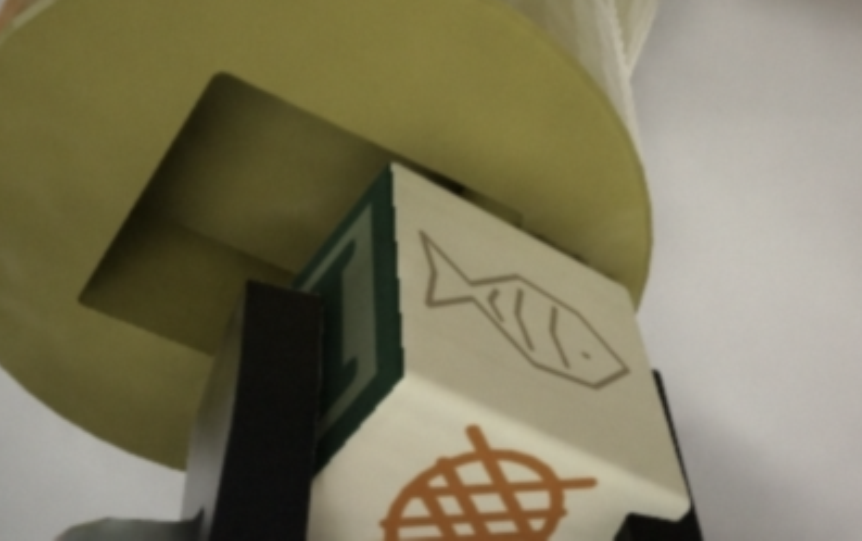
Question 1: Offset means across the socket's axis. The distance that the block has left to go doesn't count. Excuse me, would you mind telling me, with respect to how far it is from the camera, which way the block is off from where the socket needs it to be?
Too far from the camera
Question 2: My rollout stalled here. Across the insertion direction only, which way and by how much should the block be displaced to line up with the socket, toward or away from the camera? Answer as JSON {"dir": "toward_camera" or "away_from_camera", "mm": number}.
{"dir": "toward_camera", "mm": 2}
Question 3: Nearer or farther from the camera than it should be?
farther
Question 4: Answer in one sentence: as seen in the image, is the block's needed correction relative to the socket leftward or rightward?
Its needed correction is leftward.
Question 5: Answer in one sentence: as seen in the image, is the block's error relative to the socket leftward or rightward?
Its error is rightward.
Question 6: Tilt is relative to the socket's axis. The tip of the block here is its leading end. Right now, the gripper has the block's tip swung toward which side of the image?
Left
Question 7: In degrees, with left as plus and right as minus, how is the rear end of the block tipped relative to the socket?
-4°
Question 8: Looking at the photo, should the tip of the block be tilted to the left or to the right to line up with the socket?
To the right.
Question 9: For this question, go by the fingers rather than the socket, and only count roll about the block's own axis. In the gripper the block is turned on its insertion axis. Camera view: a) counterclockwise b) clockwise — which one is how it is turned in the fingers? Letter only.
b
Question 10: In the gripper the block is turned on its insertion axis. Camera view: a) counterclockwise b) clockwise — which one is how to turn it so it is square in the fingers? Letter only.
a
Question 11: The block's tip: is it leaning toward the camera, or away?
away
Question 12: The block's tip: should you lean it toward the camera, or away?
toward
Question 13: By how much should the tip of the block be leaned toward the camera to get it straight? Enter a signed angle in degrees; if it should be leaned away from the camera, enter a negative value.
4°
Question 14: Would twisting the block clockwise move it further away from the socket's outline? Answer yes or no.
Yes
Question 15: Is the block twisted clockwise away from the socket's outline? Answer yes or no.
Yes
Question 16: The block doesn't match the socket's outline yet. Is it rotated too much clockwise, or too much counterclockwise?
It's rotated too much clockwise.
